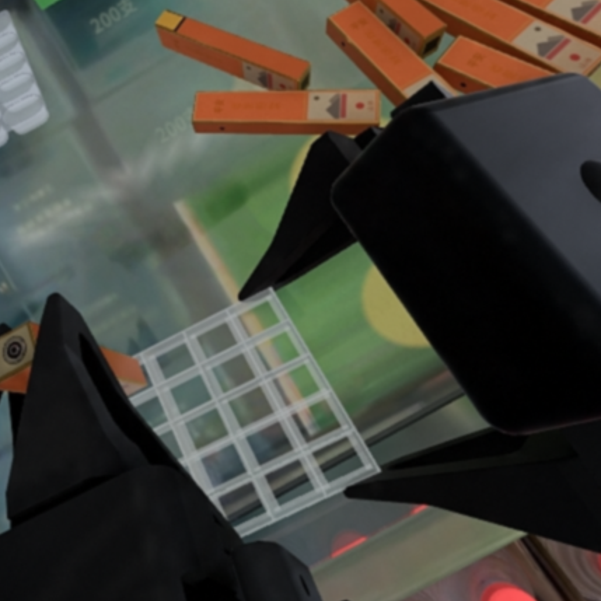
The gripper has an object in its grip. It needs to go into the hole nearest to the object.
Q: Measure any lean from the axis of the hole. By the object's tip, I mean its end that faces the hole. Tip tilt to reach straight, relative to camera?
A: 5.8° away from the camera.
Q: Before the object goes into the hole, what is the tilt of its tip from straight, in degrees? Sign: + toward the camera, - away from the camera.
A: +5.8°
